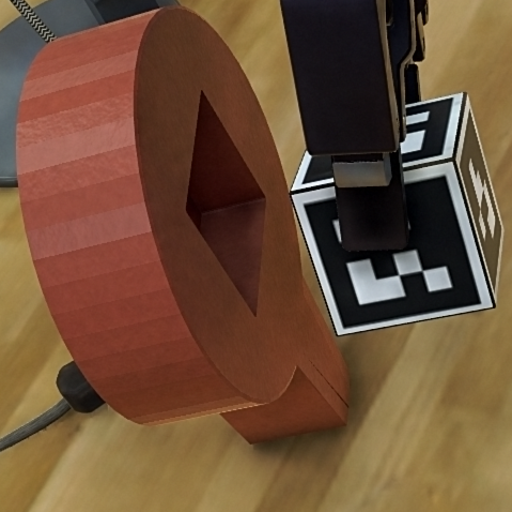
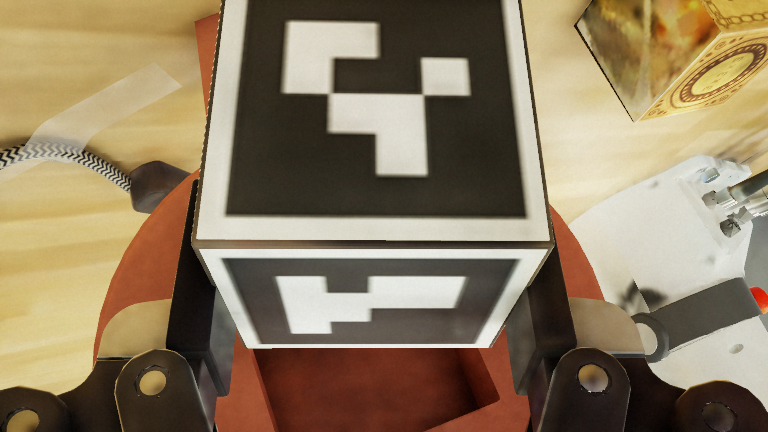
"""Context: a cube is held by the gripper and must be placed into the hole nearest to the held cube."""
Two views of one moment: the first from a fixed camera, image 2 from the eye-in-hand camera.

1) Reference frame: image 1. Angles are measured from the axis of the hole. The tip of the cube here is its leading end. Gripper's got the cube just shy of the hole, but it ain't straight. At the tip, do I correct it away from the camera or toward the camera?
Away
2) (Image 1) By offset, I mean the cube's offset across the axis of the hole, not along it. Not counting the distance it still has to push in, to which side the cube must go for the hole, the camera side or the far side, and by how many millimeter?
To the camera side, 6 mm.
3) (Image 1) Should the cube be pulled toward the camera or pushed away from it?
pulled
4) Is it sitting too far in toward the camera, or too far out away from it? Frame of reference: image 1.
Too far out away from it
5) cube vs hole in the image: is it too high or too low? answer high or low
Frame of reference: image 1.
low
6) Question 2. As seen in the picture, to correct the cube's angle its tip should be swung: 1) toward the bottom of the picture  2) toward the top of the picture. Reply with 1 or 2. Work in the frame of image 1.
1
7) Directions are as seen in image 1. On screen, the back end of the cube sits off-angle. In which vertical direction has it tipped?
Down
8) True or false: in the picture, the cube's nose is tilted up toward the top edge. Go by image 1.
True
